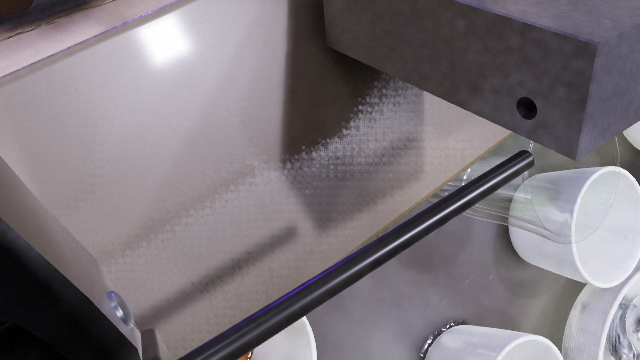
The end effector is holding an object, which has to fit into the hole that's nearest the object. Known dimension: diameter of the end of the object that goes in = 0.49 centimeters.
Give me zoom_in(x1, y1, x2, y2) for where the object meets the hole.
zoom_in(420, 70, 630, 280)
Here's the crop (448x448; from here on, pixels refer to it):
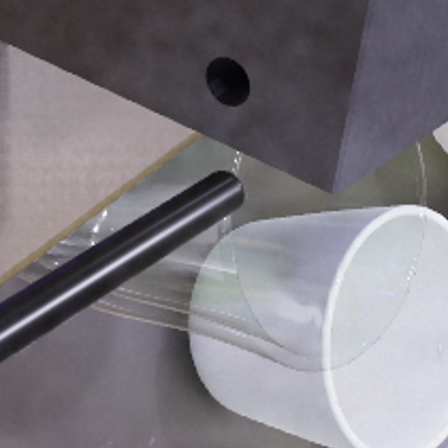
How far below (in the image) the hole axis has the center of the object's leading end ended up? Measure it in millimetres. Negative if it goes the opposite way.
9.7
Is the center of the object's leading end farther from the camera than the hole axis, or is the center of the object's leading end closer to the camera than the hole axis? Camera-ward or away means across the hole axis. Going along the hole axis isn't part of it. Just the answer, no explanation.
Closer
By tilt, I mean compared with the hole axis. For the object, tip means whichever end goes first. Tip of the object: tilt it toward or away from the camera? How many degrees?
Away, 8.1°
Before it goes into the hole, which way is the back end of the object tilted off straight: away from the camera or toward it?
The back end is tilted 8.1° away from the camera.
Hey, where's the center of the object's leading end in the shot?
(233,186)
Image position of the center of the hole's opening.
(227,81)
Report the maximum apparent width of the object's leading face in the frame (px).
44
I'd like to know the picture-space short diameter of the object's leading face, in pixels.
27
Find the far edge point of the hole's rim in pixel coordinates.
(210,92)
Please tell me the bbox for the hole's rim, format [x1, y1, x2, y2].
[205, 56, 250, 106]
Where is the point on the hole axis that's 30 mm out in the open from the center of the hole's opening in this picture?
(29,192)
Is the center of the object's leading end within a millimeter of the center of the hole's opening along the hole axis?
No
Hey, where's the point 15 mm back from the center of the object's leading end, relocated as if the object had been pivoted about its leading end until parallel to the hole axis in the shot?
(135,246)
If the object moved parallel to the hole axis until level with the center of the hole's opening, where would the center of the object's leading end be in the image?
(282,156)
